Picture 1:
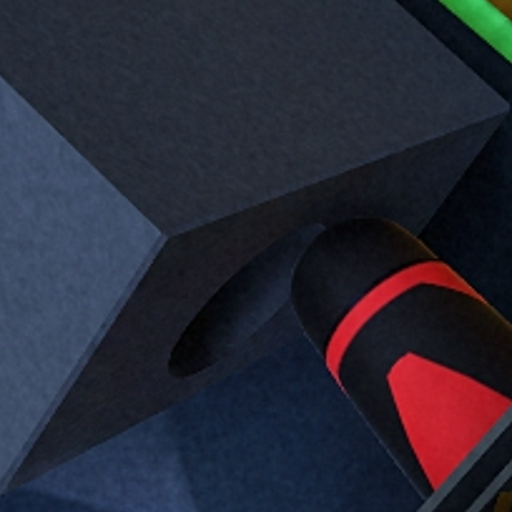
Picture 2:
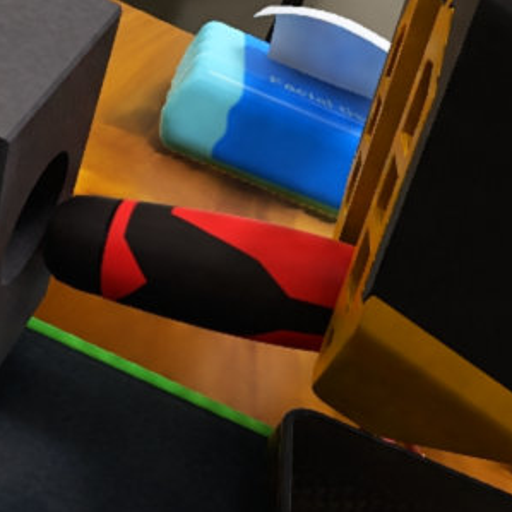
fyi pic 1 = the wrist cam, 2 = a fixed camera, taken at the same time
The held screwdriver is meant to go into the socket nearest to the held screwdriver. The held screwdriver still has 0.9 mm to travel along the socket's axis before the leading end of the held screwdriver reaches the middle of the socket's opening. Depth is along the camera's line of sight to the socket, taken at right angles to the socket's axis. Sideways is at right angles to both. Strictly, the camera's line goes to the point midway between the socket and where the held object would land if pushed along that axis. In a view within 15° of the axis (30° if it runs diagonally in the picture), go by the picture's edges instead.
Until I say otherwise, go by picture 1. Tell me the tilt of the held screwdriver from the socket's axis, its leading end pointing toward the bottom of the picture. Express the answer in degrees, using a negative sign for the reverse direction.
-5
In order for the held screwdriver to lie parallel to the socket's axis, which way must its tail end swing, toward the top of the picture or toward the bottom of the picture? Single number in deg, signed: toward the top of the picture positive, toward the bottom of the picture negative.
5
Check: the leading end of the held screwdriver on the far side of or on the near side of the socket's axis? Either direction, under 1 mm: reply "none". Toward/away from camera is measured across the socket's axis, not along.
far side
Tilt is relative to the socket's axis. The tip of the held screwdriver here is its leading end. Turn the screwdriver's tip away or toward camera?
toward
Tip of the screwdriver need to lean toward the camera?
Yes
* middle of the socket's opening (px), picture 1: [249, 300]
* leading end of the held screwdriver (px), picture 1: [327, 246]
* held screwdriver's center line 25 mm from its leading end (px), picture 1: [454, 392]
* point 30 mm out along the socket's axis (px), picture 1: [433, 478]
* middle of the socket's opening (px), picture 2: [35, 218]
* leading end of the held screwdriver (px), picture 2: [48, 233]
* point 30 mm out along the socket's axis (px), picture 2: [201, 296]
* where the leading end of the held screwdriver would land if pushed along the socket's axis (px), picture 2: [43, 231]
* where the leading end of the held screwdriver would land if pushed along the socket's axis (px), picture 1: [322, 241]
